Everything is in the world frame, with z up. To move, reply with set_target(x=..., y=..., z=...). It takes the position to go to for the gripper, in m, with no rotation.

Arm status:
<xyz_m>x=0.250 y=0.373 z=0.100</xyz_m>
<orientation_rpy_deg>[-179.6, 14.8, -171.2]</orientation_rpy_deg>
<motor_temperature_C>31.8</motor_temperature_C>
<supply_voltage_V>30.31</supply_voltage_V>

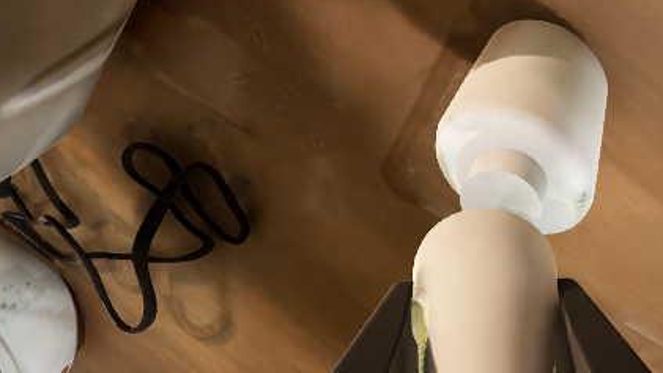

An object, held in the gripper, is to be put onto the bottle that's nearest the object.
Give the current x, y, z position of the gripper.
x=0.250 y=0.373 z=0.100
